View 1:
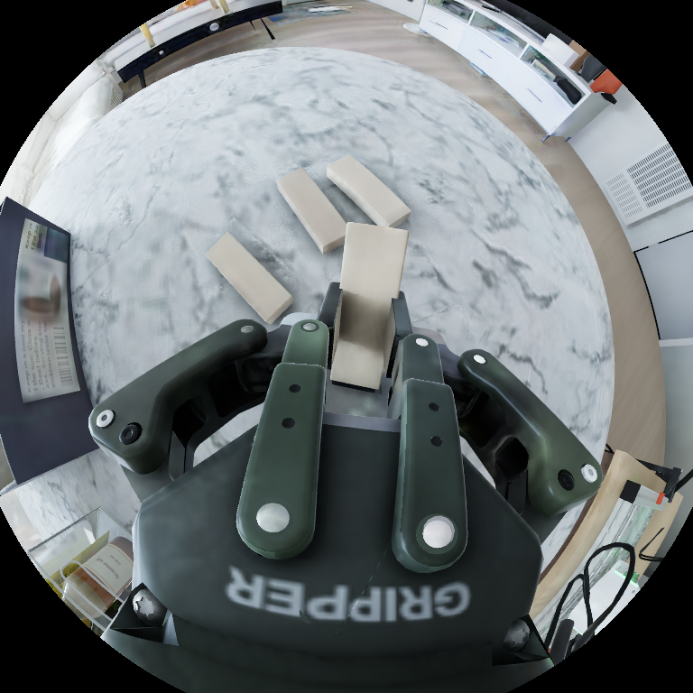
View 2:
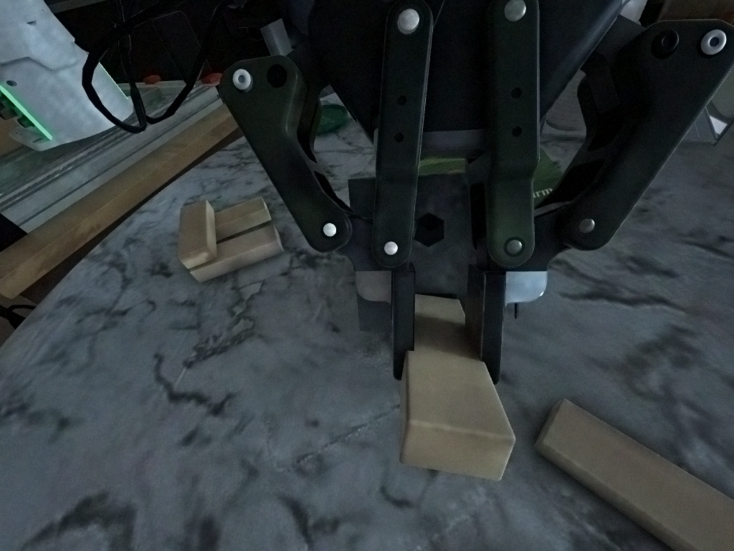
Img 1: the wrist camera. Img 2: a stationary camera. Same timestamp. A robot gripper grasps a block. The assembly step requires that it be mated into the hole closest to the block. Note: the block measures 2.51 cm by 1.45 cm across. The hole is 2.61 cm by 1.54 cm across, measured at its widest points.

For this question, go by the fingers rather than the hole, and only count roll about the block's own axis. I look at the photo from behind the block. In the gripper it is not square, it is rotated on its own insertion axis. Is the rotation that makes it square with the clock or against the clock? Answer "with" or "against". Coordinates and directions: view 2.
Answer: against
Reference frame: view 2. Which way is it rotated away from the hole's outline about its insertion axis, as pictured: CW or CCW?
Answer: CW
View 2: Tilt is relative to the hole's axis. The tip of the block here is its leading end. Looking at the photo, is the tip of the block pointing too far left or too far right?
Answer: It's pointing too far left.
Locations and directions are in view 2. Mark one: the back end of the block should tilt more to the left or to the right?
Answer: left
